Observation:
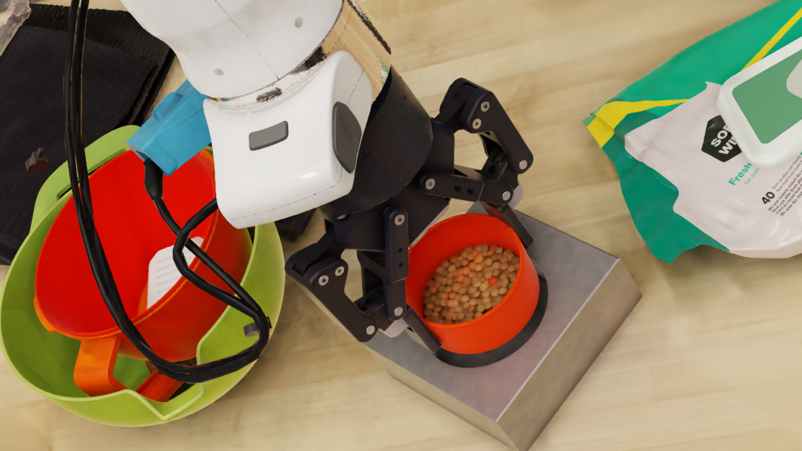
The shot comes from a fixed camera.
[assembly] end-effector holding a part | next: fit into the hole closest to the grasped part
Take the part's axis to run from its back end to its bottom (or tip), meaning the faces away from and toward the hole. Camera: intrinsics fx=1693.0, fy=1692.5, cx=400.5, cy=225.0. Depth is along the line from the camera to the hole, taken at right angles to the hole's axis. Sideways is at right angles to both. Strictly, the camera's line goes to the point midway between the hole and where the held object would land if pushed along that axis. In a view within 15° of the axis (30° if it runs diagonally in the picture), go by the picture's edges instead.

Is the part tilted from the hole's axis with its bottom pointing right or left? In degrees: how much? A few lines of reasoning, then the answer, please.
Bottom at (479, 298)
30 mm back along its center line: (461, 271)
If it were straight, that would be at (458, 270)
The difference has a component of 1.8 px right
At about 1.81 px/mm, that's 1.8 / 1.81 = 1.0 mm
Its back end leans asin(1.0 / 30) = 2° that way, so its bottom points left
Final answer: 2° left
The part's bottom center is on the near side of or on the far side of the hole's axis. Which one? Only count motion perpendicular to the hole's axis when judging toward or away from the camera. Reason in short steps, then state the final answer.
Bottom at (479, 298), hole at (483, 307)
Gap along the axis ≈ 6.2 mm
Pushed straight in, it lands at (483, 304)
Its miss has a component of 2.2 px to the far side
Scale that way ≈ 1.35 px/mm
Offset = 2.2 / 1.35 = 1.6 mm
Final answer: far side
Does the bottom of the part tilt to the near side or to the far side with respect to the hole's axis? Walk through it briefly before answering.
If it were straight, the part would be seen about 40° from end-on
It's seen about 37° from end-on
Its back end leans 40 - 37 = 3° to the near side, so its bottom points to the far side
Final answer: far side
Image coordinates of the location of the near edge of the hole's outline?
(515, 351)
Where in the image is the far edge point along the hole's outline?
(452, 265)
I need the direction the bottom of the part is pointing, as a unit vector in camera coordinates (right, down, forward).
[0.36, 0.53, 0.76]
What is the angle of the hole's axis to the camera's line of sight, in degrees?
40
